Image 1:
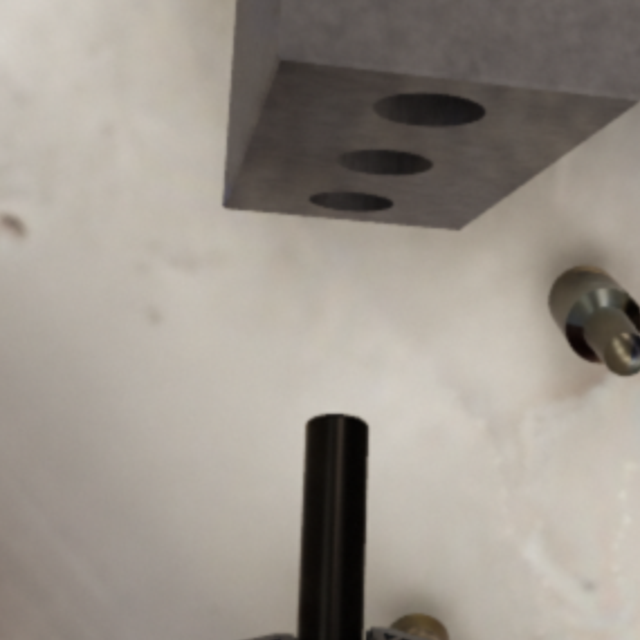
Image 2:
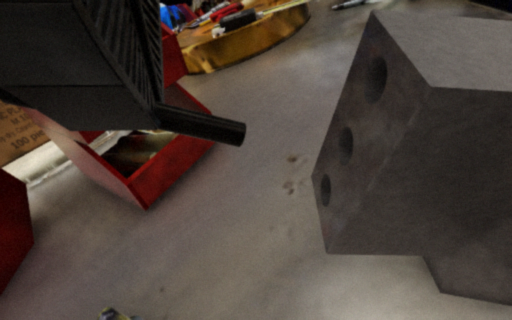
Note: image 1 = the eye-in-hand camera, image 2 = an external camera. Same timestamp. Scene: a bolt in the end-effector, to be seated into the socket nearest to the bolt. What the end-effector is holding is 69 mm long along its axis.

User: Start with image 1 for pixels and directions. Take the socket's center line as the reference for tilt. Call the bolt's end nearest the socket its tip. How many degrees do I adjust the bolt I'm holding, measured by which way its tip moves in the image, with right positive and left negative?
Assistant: 2°
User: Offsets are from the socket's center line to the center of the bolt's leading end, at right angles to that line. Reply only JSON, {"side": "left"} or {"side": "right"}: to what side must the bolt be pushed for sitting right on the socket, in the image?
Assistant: {"side": "right"}
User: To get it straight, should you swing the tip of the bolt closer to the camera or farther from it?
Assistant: closer
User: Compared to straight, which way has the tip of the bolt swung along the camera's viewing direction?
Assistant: Away from the camera
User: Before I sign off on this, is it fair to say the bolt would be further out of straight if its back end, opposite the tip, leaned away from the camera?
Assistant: No
